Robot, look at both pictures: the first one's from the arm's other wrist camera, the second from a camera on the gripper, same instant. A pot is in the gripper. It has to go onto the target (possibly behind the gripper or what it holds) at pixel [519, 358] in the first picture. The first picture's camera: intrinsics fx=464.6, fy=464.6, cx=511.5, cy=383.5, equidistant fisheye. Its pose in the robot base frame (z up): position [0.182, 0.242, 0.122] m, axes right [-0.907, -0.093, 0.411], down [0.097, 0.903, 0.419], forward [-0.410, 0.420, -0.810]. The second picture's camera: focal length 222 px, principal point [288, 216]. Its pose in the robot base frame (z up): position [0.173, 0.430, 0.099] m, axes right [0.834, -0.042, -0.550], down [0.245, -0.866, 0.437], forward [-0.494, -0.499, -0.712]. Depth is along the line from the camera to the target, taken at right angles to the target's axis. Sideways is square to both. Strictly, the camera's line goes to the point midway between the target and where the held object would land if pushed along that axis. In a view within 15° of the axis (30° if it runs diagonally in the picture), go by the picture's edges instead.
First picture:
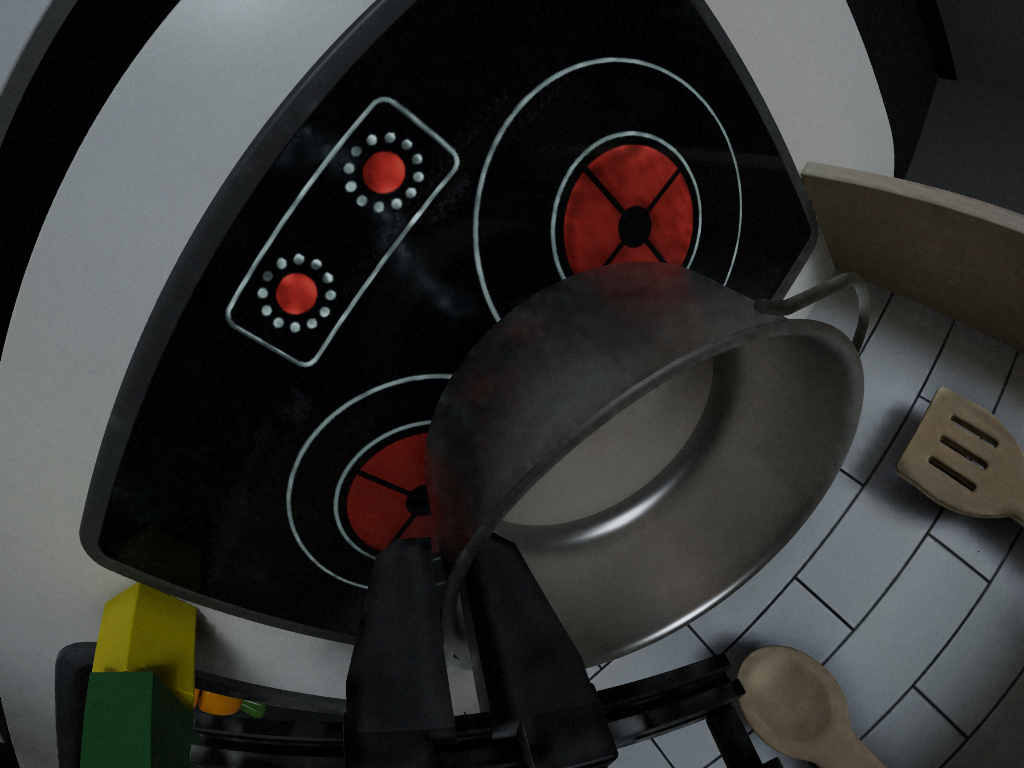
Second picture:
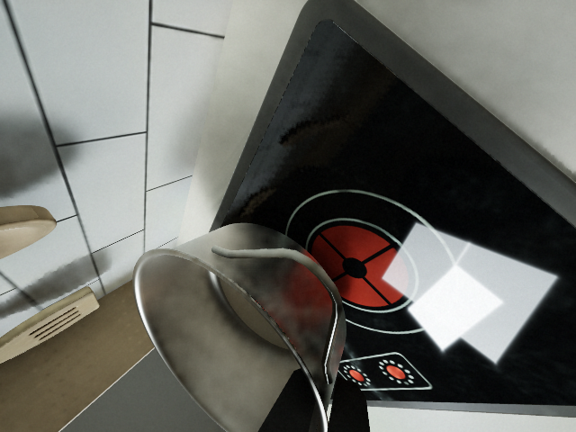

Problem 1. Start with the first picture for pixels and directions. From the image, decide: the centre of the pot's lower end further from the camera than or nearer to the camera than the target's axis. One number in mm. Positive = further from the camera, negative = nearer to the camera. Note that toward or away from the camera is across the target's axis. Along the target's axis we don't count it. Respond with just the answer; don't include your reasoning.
25.3
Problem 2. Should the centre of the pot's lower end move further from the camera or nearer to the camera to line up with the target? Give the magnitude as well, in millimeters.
25.3 mm nearer
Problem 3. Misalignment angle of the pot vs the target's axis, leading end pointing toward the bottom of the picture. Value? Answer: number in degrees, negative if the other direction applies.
-8
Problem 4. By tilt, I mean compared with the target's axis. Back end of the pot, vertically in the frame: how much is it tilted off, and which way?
8°, down
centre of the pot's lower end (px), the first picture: [596, 423]
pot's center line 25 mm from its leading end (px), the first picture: [637, 477]
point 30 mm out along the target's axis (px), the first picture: [568, 403]
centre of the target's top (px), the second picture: [307, 303]
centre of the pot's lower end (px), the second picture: [268, 294]
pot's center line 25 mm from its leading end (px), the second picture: [245, 321]
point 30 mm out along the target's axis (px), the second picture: [284, 337]
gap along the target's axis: 18.1 mm
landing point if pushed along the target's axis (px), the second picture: [283, 277]
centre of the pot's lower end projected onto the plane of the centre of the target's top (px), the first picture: [567, 397]
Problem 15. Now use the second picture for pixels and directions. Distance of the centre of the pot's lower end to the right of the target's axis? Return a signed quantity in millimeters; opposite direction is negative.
-24.7
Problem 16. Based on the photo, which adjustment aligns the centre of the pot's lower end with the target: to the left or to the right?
right
